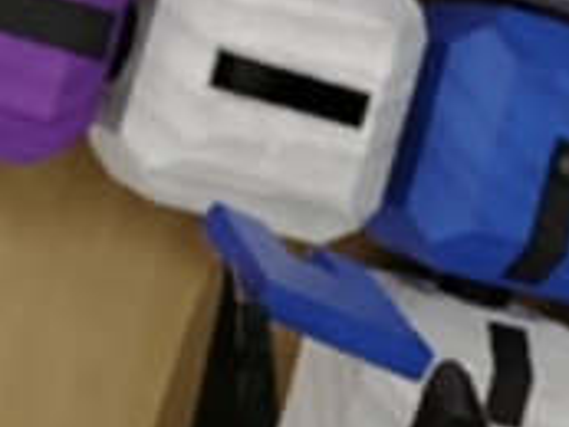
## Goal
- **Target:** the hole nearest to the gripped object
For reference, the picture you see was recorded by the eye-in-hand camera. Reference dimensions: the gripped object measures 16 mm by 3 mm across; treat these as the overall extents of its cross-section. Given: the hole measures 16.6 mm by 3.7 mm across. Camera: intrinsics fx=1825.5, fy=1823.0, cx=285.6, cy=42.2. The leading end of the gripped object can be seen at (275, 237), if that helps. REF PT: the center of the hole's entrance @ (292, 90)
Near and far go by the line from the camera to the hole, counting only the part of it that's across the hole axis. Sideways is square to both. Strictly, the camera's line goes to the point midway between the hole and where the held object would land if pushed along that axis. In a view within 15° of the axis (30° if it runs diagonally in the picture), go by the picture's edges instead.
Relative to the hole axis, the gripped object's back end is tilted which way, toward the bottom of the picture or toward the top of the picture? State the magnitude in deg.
down, 11.2°

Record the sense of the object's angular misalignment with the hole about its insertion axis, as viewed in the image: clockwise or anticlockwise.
clockwise

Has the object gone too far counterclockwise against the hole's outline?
No

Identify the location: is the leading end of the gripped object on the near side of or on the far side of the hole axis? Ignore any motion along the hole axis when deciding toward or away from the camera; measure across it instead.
near side

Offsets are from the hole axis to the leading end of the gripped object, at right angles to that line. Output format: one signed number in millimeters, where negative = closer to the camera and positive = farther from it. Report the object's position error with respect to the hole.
-2.1

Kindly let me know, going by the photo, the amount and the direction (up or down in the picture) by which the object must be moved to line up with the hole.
Up, 13.5 mm

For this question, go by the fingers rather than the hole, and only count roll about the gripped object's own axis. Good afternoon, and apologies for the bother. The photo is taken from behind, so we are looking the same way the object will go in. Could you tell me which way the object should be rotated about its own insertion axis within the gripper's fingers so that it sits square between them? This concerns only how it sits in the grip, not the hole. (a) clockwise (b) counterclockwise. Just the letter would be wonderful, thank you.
b

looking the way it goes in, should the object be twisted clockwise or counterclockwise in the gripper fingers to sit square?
counterclockwise

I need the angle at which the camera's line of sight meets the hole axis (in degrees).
19.2°

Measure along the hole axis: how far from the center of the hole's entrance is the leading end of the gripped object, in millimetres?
16.4 mm

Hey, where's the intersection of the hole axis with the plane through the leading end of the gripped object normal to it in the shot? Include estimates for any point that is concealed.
(349, 106)

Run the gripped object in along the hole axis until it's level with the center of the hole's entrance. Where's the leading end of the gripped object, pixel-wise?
(224, 210)
